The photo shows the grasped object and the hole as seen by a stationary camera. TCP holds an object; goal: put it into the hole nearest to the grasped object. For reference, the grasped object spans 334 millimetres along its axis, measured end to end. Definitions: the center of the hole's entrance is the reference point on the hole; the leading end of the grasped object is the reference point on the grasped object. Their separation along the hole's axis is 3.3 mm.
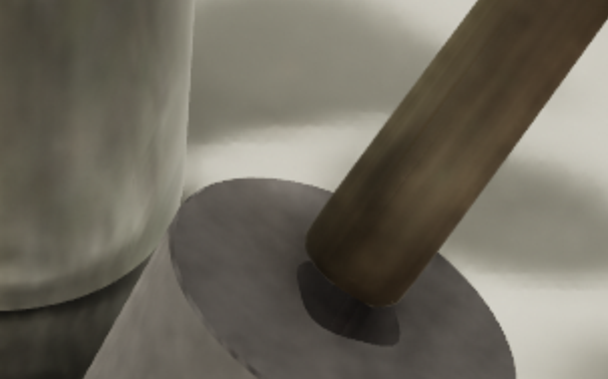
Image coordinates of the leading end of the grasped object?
[341, 281]
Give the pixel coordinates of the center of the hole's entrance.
[348, 303]
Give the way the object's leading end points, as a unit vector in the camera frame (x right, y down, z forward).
[-0.59, 0.79, 0.12]
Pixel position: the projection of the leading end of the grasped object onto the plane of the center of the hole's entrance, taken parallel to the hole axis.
[332, 295]
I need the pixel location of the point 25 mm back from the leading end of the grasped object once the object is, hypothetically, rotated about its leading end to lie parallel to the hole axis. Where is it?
[406, 174]
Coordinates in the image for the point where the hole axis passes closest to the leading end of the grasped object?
[357, 289]
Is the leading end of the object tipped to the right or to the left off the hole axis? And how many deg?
4.9° left
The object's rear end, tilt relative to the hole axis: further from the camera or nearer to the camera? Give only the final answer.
Further
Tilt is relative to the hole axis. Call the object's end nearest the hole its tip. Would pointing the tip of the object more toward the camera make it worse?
Yes
